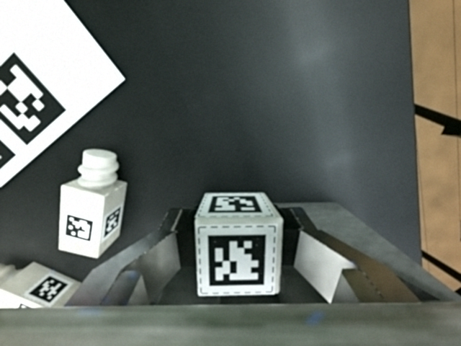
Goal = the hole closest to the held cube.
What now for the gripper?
Swing the held cube's tail end 6° to the near side, pivoting on its leading end. Move the held cube 7 mm right. Then push it straight in.
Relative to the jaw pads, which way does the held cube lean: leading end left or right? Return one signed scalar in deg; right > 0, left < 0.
0
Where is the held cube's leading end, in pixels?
(236, 267)
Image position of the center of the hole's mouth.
(252, 286)
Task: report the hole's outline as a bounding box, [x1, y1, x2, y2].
[215, 260, 300, 326]
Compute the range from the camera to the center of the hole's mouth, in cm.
9.7 cm
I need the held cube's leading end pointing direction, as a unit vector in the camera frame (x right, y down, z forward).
[0.00, 0.98, 0.18]
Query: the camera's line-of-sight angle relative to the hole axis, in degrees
42°
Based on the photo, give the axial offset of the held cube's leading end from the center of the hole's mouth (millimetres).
11 mm
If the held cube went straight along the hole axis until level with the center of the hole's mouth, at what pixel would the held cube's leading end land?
(236, 286)
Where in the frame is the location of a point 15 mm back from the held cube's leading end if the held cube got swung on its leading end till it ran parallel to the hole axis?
(236, 238)
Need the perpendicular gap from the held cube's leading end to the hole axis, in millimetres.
7 mm
